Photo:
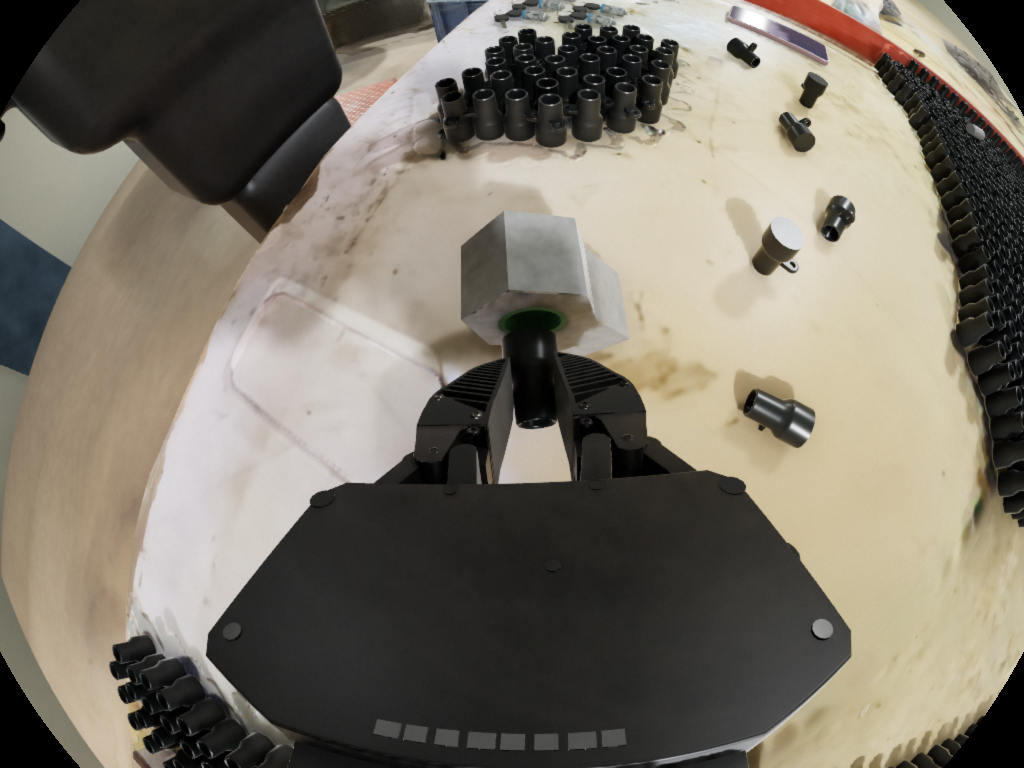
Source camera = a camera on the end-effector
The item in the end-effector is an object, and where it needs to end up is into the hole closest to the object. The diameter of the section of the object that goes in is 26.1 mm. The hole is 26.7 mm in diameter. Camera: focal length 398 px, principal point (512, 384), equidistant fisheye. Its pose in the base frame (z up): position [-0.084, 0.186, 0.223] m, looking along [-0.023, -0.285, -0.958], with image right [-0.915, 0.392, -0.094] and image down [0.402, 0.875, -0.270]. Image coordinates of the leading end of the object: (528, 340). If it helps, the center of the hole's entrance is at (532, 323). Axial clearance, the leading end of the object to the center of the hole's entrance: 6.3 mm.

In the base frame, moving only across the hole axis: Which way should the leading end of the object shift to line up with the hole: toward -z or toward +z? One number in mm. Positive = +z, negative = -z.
5.8

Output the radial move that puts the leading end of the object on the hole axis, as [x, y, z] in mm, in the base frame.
[-2.3, 0.8, 5.8]

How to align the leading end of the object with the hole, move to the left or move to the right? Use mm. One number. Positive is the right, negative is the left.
2.3

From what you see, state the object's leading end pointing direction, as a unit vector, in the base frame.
[-0.32, -0.95, -0.07]

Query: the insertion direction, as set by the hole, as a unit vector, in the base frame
[-0.34, -0.94, 0.00]

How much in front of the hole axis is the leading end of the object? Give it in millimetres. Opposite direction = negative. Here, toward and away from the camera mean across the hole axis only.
-5.9

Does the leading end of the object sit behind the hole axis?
Yes

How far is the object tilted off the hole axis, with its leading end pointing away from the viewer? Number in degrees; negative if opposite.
4

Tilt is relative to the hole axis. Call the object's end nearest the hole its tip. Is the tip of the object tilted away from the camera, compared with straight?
Yes

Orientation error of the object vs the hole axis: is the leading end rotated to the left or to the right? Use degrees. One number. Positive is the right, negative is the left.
-1

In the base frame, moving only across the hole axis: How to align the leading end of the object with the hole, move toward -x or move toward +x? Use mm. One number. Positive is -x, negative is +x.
2.3

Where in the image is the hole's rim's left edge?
(503, 325)

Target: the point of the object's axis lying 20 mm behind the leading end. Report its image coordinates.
(532, 379)

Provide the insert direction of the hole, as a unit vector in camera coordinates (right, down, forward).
[-0.05, -0.96, 0.28]

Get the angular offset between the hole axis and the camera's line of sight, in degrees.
65

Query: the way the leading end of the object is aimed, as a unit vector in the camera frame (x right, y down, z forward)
[-0.07, -0.94, 0.34]

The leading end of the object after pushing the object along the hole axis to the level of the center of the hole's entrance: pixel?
(528, 328)

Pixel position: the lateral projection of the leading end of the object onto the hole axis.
(533, 335)
